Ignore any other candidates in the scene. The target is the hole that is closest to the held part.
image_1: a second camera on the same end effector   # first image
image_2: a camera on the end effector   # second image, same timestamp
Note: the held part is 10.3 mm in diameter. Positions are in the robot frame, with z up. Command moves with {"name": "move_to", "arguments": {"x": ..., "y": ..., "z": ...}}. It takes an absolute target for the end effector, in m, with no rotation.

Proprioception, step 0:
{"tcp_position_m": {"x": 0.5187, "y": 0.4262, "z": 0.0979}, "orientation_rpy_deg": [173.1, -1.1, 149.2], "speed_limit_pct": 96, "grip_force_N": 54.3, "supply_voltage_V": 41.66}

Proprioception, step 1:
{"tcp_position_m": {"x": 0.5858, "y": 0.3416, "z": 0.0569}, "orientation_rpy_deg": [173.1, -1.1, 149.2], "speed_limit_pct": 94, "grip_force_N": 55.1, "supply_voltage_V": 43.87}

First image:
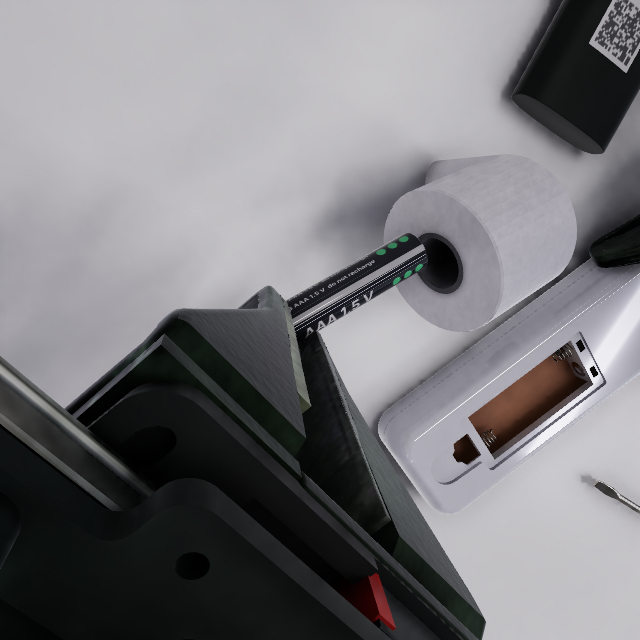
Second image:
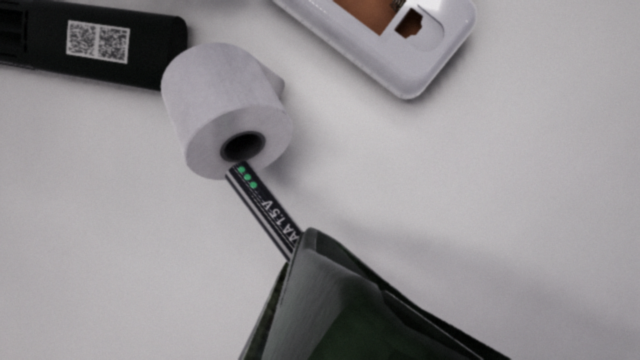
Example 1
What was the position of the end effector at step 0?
{"x": 0.5187, "y": 0.4262, "z": 0.0979}

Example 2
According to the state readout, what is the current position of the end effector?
{"x": 0.5858, "y": 0.3416, "z": 0.0569}

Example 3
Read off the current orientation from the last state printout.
[173.1, -1.1, 149.2]
